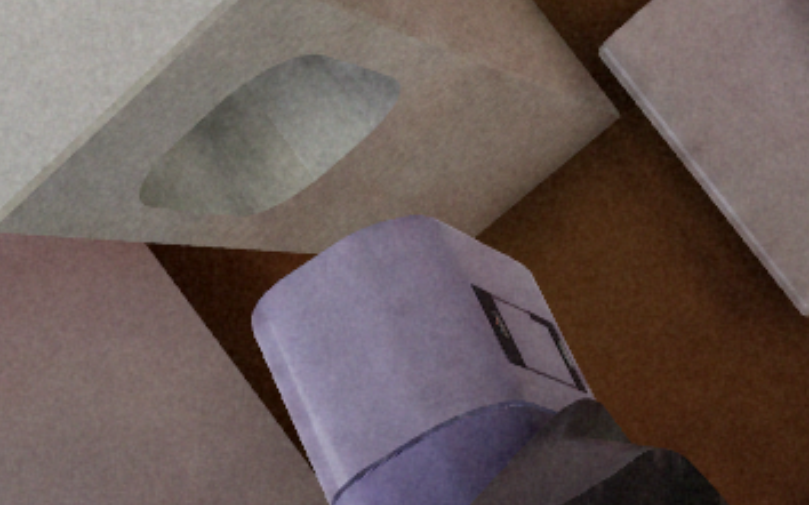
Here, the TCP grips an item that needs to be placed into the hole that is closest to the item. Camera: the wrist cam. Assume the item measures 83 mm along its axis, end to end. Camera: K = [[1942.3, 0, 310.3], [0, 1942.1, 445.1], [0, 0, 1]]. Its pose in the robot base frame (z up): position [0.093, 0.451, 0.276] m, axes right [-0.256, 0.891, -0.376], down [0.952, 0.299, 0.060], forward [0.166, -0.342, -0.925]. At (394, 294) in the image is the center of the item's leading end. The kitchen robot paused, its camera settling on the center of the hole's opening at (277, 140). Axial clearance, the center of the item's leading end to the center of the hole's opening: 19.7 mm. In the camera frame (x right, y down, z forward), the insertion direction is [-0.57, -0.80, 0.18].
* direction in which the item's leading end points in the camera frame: [-0.38, -0.86, 0.33]
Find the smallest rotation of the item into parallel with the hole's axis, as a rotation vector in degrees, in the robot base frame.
[-10, 7, 7]
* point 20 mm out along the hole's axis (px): (392, 298)
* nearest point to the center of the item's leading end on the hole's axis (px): (390, 296)
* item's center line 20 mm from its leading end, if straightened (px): (513, 458)
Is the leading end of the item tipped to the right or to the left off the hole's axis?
right
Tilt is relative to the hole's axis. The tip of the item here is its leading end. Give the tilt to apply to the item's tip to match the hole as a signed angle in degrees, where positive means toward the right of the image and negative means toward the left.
-9.8°
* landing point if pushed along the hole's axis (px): (281, 138)
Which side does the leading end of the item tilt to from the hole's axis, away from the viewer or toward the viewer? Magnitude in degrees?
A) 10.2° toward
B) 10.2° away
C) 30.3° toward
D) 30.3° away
B
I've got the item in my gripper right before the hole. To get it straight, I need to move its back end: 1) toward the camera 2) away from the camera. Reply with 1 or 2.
2
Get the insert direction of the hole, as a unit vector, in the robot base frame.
[-0.59, -0.81, 0.00]
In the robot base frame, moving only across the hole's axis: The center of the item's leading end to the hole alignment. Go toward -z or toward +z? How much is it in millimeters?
+z, 0.2 mm
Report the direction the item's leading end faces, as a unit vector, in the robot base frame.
[-0.67, -0.71, -0.21]
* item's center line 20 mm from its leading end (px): (478, 470)
